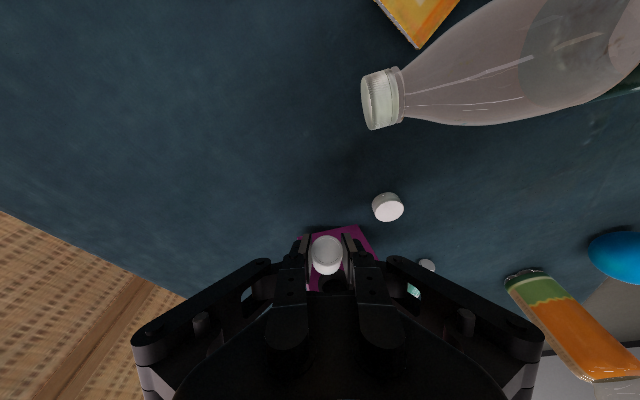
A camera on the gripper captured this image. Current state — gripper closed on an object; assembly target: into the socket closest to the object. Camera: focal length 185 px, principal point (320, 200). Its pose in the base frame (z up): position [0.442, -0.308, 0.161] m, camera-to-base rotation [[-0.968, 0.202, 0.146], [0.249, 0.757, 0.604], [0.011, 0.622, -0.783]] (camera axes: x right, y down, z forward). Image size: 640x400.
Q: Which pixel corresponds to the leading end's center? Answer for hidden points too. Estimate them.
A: (326, 259)
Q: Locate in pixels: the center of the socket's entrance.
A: (335, 284)
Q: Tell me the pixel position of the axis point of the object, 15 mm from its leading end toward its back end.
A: (326, 254)
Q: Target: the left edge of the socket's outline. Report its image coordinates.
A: (321, 282)
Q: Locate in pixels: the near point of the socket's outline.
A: (334, 298)
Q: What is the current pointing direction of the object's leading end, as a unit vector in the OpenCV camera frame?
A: [0.02, 0.57, 0.82]
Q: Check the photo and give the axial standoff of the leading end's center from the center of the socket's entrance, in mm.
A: 23.7
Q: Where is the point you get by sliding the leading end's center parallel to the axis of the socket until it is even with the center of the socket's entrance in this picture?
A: (326, 274)
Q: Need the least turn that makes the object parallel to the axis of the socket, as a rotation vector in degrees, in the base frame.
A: [16, -4, -1]
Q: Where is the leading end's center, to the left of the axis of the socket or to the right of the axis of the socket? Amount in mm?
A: 8.8 mm left
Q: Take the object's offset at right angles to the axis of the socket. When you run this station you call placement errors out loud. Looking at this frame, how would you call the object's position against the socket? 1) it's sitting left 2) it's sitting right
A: 1
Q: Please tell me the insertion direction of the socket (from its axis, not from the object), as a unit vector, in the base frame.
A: [0.24, 0.97, 0.00]
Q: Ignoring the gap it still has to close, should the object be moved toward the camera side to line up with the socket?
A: Yes
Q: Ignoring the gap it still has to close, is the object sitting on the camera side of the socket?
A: No
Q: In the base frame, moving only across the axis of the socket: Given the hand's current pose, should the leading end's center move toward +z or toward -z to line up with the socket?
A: +z
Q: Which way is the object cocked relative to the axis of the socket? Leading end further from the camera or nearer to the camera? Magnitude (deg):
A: 17° further
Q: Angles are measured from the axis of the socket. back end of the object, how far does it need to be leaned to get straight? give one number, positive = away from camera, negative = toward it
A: +17°
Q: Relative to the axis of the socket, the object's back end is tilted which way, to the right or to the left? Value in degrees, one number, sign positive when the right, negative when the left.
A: 1
